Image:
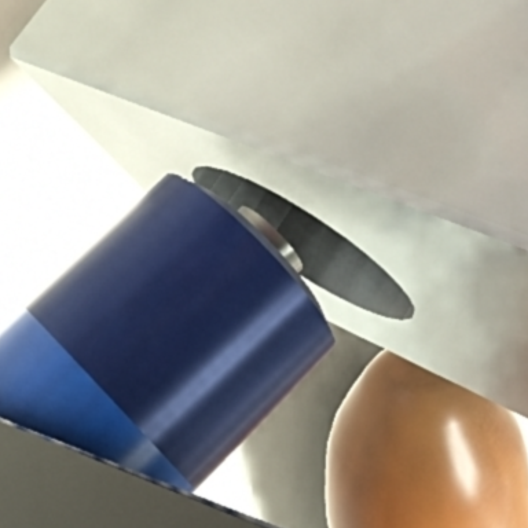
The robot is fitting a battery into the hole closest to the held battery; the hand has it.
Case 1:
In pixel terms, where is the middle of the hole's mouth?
(300, 244)
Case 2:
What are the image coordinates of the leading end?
(271, 237)
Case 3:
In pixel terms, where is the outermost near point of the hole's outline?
(319, 218)
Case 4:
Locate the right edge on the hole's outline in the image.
(411, 319)
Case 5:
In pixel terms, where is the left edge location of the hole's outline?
(191, 172)
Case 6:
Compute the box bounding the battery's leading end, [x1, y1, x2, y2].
[201, 164, 344, 310]
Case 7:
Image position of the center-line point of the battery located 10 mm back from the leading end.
(150, 356)
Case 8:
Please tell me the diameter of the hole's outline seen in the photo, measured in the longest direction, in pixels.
264
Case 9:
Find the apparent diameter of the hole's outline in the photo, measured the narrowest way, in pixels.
57
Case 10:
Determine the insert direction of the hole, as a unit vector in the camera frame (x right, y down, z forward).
[0.55, -0.79, 0.27]
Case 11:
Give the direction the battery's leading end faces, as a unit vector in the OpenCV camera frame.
[0.71, -0.66, 0.24]
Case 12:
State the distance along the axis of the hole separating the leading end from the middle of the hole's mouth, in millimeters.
3
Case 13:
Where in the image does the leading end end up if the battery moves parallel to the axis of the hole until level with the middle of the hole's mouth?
(295, 201)
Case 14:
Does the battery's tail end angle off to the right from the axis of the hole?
No
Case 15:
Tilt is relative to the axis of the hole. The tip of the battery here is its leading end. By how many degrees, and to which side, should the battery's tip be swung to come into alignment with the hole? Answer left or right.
11.5 degrees, left
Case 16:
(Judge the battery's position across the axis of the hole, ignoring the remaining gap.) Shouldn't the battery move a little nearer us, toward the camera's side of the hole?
No
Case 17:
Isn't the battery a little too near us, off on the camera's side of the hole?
Yes
